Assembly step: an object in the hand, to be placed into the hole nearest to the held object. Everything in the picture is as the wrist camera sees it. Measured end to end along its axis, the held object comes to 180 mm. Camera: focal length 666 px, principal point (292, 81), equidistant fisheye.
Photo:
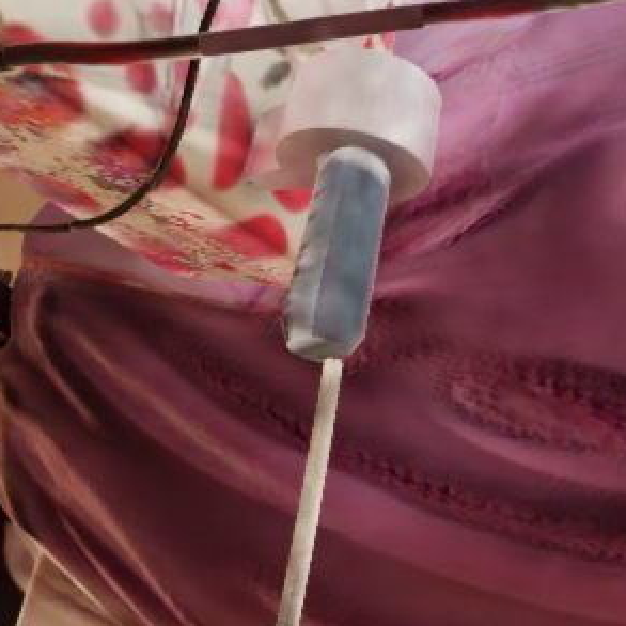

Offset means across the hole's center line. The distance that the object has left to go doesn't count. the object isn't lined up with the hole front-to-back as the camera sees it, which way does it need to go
back, away from the camera
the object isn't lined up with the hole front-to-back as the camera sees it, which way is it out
forward, toward the camera
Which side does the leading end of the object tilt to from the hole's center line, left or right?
left
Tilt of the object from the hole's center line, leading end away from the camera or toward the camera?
away
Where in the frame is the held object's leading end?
(356, 163)
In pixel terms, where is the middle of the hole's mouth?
(350, 169)
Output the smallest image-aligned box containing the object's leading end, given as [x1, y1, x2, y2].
[327, 143, 386, 182]
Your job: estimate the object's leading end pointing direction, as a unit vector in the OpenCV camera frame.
[0.19, -0.68, 0.71]
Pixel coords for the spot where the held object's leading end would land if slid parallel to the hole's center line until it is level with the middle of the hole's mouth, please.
(358, 155)
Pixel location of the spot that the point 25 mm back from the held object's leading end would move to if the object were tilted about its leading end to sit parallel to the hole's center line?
(340, 237)
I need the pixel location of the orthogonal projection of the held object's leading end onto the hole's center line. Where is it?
(349, 177)
